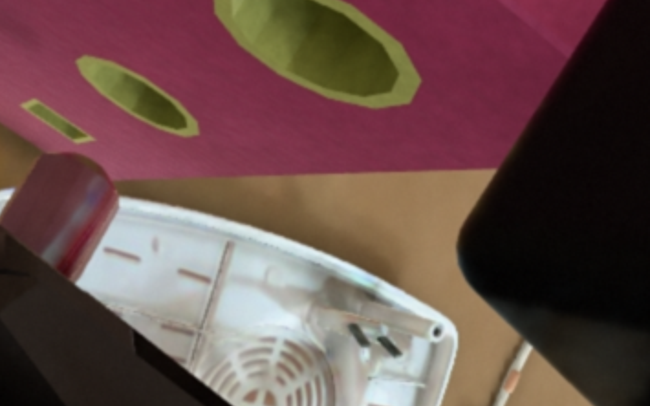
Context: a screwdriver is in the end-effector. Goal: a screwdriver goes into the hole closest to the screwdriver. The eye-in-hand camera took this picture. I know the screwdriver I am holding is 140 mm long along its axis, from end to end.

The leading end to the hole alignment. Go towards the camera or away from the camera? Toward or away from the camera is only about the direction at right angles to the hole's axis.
away

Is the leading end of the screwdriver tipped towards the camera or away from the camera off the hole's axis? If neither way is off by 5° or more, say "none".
away

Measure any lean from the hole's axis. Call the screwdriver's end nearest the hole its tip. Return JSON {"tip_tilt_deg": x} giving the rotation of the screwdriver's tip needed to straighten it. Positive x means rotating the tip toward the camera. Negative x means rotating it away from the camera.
{"tip_tilt_deg": 15.7}
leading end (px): (85,169)
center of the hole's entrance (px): (137,97)
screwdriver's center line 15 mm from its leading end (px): (51,225)
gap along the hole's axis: 21 mm
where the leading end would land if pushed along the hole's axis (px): (134,88)
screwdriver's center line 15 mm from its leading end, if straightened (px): (48,228)
